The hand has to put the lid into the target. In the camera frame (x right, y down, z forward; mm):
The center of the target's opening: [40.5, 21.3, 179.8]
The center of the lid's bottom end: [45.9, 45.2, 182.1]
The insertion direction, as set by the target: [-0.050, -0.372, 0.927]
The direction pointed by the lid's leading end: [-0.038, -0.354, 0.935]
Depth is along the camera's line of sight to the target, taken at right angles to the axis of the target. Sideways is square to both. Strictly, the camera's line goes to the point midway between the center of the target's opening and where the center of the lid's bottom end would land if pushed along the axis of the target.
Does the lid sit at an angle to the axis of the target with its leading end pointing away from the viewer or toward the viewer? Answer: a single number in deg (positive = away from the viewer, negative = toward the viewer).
1

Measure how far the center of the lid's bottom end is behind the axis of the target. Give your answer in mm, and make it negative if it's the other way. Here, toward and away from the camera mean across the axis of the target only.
22.8

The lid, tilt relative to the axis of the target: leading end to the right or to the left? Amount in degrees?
0°
